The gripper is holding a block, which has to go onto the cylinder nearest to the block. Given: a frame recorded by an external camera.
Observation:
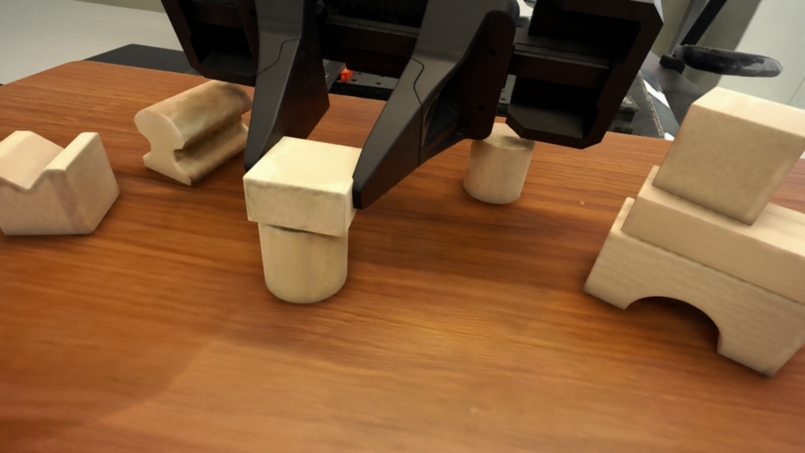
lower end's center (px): (312, 203)
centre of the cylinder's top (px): (303, 205)
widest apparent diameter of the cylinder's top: 92 px
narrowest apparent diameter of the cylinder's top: 50 px
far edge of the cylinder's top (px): (302, 182)
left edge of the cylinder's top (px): (256, 207)
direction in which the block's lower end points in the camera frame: [-0.10, 0.81, 0.57]
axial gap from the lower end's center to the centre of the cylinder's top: 2.1 mm
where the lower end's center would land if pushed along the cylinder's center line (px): (312, 209)
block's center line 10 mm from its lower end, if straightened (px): (310, 176)

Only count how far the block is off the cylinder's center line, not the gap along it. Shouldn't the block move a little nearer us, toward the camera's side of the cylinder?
No

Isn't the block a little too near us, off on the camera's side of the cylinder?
Yes

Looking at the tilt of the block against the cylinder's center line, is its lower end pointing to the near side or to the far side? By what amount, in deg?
near side, 1 degree

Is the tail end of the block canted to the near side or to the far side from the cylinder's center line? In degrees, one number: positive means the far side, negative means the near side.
+1

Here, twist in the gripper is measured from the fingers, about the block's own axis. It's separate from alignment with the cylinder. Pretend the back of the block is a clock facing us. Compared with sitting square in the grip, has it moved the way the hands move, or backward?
It has moved backward, 5°.

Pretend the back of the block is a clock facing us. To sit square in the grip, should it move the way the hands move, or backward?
It should move the way the hands move, 5°.
